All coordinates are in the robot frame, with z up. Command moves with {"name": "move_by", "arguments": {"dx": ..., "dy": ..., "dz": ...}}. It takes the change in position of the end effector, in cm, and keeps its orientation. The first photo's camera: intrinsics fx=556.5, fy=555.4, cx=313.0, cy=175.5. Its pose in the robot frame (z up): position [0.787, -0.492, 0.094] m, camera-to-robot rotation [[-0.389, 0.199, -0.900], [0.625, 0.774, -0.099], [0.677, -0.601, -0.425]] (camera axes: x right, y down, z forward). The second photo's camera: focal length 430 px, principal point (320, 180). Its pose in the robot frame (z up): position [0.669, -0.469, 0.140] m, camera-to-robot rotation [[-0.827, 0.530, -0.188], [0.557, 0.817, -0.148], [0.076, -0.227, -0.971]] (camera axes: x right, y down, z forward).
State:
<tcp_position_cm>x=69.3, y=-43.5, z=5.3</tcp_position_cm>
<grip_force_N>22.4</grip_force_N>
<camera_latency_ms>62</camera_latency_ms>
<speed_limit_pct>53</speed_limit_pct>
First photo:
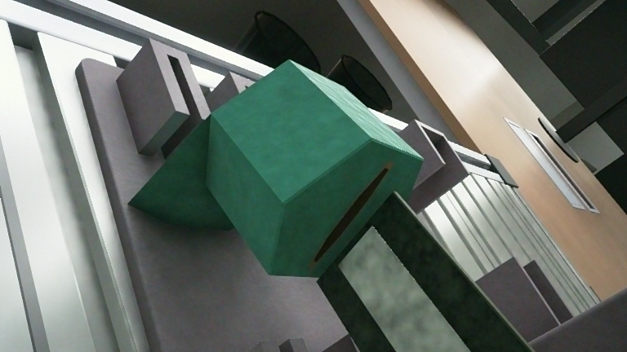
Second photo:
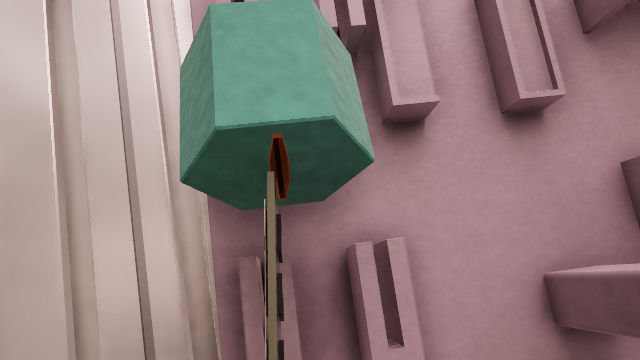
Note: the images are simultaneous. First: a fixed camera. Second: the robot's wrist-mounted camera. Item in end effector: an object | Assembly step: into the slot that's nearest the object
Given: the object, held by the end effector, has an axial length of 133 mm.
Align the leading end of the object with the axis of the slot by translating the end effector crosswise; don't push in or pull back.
{"name": "move_by", "arguments": {"dx": -0.2, "dy": 0.1, "dz": 0.2}}
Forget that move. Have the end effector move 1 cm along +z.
{"name": "move_by", "arguments": {"dx": 0.0, "dy": 0.0, "dz": 1.0}}
